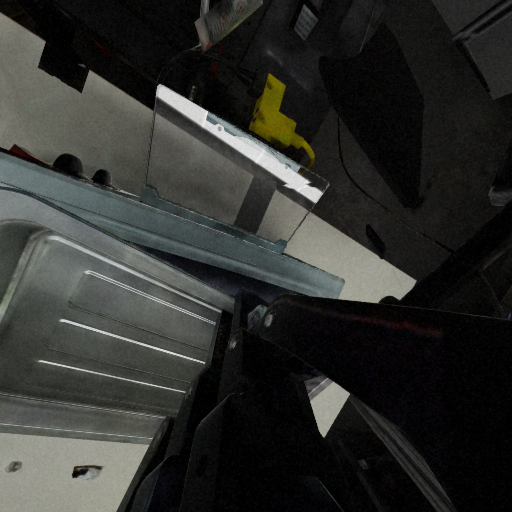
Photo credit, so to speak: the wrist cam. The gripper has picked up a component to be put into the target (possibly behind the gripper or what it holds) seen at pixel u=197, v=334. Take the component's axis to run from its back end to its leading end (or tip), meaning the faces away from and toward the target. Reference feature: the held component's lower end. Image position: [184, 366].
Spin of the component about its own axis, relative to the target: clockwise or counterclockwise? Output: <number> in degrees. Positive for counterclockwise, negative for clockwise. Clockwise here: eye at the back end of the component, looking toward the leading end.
-14

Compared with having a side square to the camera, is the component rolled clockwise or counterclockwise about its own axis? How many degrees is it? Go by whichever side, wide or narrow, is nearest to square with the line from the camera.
24° clockwise

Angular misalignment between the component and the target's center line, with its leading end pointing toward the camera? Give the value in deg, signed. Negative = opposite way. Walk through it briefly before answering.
If it were straight, the component would be seen about 42° from end-on
It's seen about 55° from end-on
Its back end leans 55 - 42 = 13° away from the camera, so its leading end points toward the camera
Final answer: 13

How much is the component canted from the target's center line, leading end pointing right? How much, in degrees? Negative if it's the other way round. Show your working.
Leading end at [184, 366]
10 mm back along its center line: [181, 381]
If it were straight, that would be at [182, 378]
The difference has a component of 0.6 px left
At about 1.6 px/mm, that's 0.6 / 1.6 = 0.4 mm
Its back end leans asin(0.4 / 10) = 2° that way, so its leading end points right
Final answer: 2

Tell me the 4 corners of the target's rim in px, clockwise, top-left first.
[77, 223], [316, 296], [269, 401], [32, 386]

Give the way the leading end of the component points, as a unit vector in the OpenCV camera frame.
[-0.19, -0.42, 0.89]

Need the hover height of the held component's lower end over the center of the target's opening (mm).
38.8

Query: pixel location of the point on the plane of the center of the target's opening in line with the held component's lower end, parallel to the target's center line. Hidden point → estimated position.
[188, 333]

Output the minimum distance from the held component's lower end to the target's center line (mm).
7.7
